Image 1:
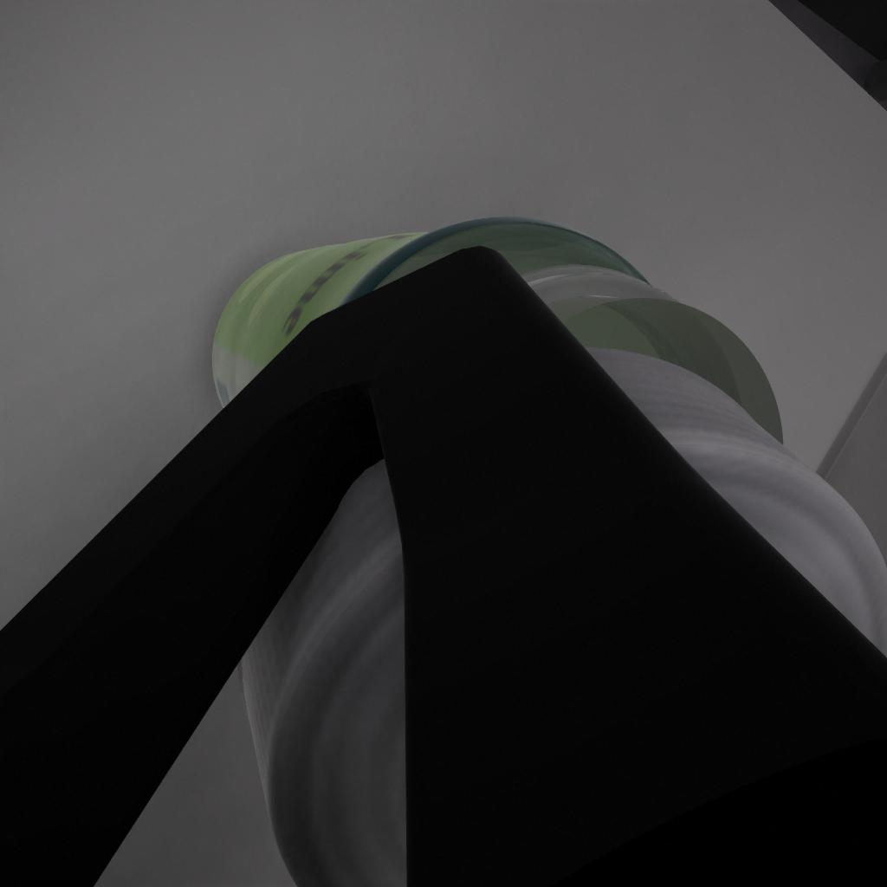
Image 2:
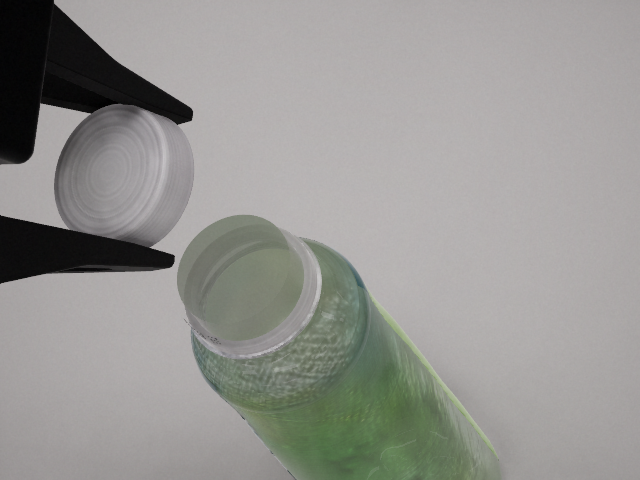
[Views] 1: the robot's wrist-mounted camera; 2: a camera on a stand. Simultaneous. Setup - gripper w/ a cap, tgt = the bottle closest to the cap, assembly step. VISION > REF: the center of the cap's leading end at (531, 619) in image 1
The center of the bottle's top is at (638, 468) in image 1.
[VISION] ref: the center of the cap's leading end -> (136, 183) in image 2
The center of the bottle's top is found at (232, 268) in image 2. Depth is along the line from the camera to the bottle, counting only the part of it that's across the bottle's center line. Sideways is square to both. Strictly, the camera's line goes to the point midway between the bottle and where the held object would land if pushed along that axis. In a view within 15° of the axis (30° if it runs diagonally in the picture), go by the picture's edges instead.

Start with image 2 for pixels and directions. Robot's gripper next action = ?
Swing the cap's rear end 17.8° to the right, pivoting on its leading end. Shift the cap 5 mm to the right and 23 mm nearer to the camera. Then guide it straight on.
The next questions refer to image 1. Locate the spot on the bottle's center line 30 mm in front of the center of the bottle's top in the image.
(831, 534)
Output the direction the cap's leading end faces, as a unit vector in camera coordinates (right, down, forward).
[-0.27, -0.44, 0.86]
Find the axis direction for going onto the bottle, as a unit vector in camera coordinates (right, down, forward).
[-0.30, -0.14, 0.95]
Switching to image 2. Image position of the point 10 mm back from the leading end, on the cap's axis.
(114, 174)
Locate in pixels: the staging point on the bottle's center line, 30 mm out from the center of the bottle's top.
(192, 220)
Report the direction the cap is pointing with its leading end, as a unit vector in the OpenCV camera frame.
[0.56, 0.23, 0.80]
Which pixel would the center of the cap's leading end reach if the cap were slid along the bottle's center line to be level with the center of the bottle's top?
(176, 229)
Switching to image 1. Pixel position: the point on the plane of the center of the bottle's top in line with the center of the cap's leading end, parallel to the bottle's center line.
(418, 528)
